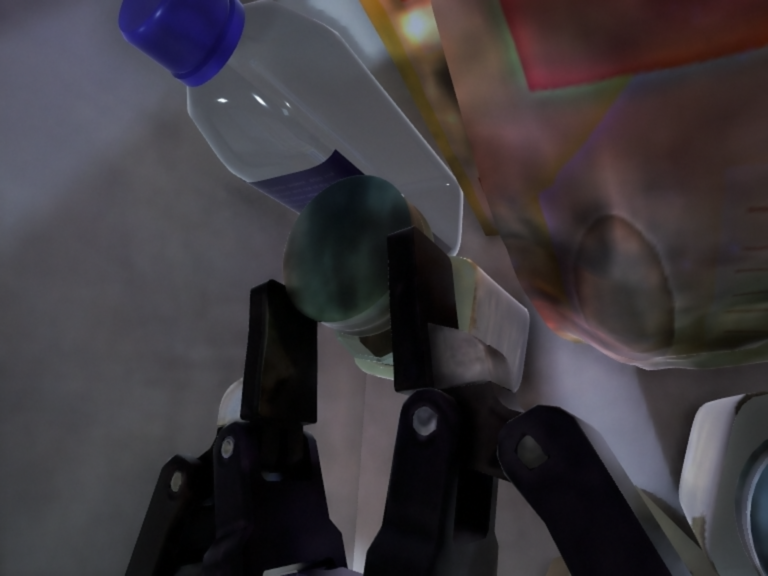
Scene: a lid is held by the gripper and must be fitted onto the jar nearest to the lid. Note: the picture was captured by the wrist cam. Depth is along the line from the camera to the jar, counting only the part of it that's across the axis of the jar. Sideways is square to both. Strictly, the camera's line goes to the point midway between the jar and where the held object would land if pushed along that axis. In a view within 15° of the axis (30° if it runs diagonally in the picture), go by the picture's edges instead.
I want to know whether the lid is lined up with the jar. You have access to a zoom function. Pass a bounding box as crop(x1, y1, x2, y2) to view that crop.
crop(260, 110, 560, 410)
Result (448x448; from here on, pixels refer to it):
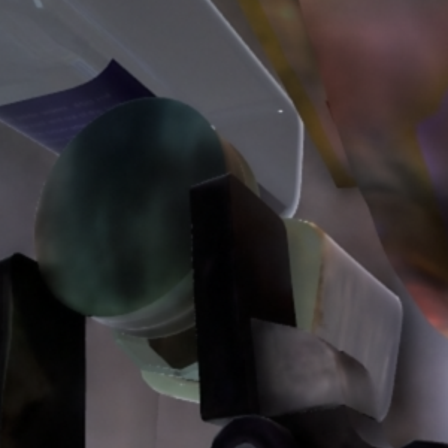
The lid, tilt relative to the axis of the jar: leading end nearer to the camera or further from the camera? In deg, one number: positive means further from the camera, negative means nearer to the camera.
0
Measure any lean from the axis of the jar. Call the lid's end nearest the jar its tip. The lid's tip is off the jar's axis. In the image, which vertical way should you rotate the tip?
Up
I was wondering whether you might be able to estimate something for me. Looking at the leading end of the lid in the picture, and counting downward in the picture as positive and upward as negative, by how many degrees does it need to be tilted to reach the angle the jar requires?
-3°
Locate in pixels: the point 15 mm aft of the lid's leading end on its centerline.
[121, 203]
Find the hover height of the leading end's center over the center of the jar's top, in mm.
10.3 mm
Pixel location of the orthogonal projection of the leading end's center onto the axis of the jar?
[149, 275]
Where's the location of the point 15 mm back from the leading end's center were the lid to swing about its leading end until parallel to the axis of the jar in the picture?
[119, 207]
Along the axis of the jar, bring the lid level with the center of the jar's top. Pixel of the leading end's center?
[188, 244]
